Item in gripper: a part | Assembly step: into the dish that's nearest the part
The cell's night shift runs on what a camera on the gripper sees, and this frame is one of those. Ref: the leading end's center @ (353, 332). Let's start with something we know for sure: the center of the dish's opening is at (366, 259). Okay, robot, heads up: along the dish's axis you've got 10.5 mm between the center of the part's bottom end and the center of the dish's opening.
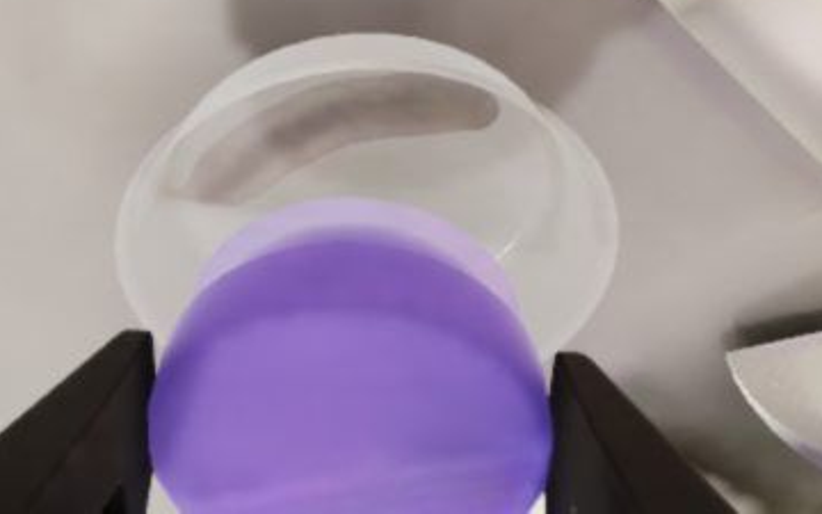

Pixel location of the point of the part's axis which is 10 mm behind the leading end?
(350, 397)
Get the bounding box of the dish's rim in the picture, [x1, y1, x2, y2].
[130, 73, 602, 406]
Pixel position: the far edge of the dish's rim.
(372, 407)
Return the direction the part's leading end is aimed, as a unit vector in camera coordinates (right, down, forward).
[0.06, -0.47, 0.88]
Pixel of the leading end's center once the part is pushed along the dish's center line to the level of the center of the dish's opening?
(351, 264)
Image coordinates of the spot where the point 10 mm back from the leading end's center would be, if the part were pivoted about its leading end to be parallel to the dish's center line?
(356, 406)
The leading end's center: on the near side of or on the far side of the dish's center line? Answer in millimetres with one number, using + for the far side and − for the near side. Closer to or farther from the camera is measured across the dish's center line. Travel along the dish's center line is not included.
0.7
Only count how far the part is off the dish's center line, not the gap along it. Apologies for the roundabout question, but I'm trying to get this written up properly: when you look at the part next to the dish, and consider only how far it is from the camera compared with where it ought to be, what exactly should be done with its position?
Move it closer to the camera
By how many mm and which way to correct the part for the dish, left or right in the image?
1.8 mm right
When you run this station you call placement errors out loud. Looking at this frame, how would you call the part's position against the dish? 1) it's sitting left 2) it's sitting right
1
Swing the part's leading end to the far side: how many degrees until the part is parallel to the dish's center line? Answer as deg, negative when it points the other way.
-8.1
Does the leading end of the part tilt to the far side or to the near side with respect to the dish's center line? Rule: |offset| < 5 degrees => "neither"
Far side
